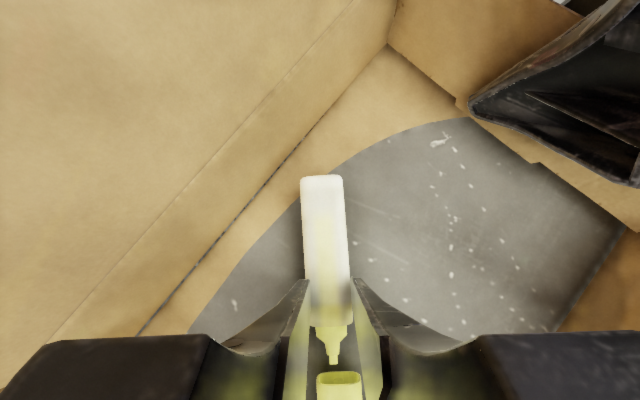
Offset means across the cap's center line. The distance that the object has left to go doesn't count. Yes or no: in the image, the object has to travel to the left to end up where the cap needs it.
No

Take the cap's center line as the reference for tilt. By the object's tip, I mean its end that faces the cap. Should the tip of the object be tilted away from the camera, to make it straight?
No

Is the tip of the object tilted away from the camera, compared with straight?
Yes

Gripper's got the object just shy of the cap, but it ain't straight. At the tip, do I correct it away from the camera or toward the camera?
Toward

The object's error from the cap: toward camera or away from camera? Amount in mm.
Toward camera, 2 mm.

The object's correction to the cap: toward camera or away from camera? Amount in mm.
Away from camera, 2 mm.
